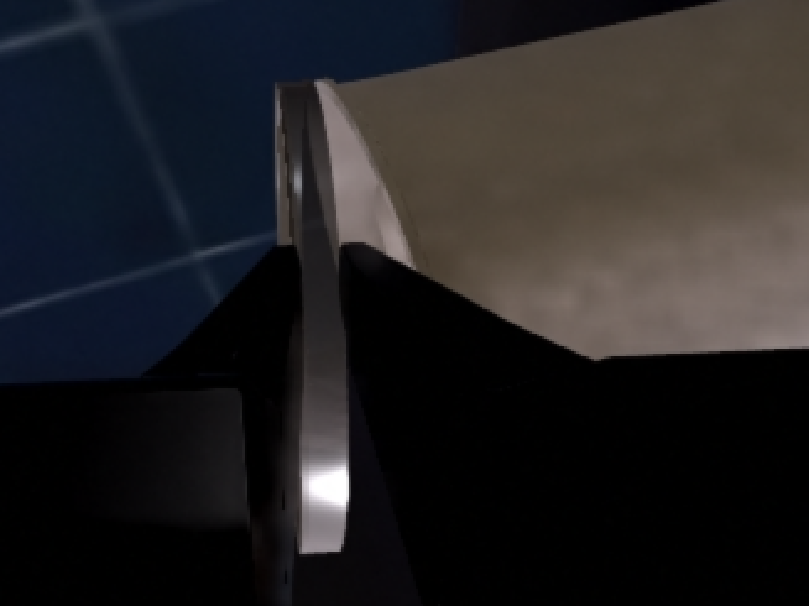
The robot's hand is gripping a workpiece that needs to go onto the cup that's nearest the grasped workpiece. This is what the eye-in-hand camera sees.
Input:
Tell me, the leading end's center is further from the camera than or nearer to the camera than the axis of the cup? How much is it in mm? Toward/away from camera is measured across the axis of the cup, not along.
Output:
Can't tell exactly from this view: somewhere between 4 mm nearer and 14 mm further. A closer look or another angle would help.

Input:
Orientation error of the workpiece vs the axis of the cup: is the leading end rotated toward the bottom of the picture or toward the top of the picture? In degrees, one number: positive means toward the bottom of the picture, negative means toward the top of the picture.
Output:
13.7

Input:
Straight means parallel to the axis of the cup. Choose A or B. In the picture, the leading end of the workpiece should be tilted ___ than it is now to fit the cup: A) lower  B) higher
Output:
B

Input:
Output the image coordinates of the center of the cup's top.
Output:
(370, 292)

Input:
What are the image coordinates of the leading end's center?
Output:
(317, 305)

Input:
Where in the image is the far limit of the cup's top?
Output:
(345, 299)

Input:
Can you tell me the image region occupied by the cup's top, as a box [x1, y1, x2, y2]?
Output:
[307, 80, 464, 519]

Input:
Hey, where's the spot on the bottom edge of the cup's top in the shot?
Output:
(439, 511)

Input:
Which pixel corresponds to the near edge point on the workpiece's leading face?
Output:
(343, 297)

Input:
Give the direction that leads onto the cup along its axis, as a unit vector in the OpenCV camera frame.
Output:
[0.96, -0.28, 0.04]

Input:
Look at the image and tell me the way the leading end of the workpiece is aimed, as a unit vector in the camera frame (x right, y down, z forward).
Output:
[1.00, -0.05, 0.01]

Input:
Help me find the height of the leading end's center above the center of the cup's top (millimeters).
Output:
14 mm

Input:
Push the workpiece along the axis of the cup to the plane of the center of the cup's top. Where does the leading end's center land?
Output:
(369, 290)
